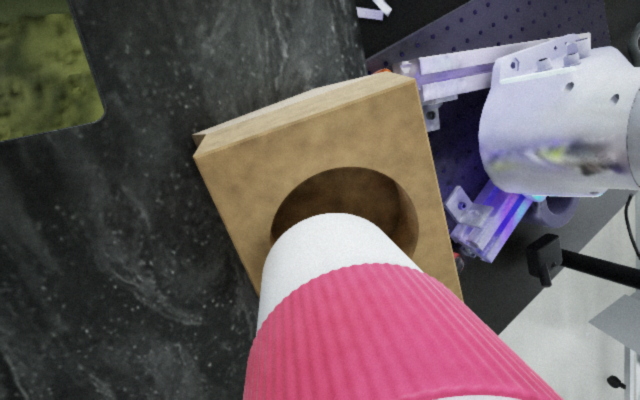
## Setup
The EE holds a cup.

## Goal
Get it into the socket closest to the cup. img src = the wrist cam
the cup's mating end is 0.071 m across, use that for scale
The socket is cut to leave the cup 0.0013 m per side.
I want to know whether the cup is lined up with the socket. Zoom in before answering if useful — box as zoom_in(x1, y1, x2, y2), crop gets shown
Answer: zoom_in(190, 70, 520, 400)
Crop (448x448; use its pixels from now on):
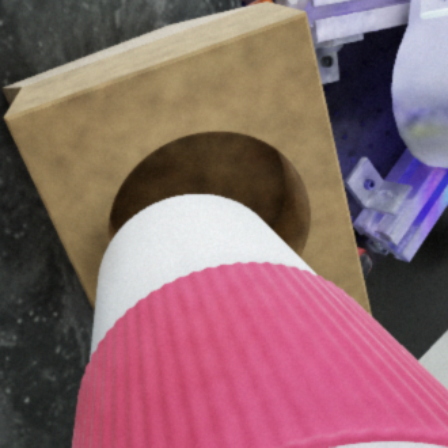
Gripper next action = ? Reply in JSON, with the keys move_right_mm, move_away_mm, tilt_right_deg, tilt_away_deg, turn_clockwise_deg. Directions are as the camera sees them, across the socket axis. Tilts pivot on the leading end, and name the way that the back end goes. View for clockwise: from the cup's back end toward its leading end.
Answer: {"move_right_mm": 12.7, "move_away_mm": -15.0, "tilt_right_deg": -2, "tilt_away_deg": 3, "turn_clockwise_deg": 0}
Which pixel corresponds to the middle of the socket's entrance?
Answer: (211, 229)
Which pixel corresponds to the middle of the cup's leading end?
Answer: (191, 279)
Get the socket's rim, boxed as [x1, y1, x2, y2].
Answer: [108, 131, 310, 315]
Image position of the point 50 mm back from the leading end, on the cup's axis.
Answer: (222, 366)
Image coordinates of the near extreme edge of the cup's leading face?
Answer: (162, 198)
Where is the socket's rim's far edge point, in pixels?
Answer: (237, 309)
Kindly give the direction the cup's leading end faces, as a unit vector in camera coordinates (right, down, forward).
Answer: [-0.15, -0.31, 0.94]
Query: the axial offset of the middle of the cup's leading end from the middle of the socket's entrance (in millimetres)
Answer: 2.8 mm
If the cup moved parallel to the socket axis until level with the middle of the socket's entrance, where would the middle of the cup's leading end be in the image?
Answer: (190, 274)
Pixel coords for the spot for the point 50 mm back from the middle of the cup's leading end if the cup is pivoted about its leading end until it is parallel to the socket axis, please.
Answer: (218, 375)
